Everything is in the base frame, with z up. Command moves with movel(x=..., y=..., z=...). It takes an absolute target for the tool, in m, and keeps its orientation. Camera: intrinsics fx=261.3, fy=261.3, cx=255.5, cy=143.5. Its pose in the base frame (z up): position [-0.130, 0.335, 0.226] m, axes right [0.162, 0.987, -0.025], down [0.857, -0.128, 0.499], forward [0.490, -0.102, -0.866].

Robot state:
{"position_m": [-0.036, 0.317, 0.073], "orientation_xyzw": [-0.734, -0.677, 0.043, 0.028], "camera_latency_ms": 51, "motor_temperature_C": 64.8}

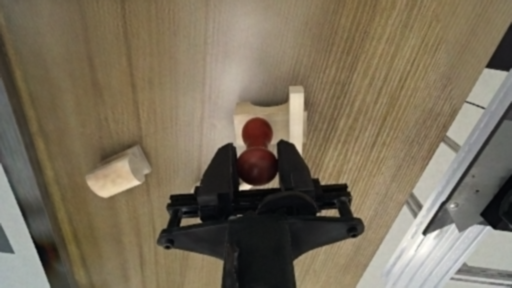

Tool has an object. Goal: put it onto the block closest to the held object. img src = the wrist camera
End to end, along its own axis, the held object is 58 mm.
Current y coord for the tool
0.317
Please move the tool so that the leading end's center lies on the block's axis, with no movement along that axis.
movel(x=-0.030, y=0.319, z=0.073)
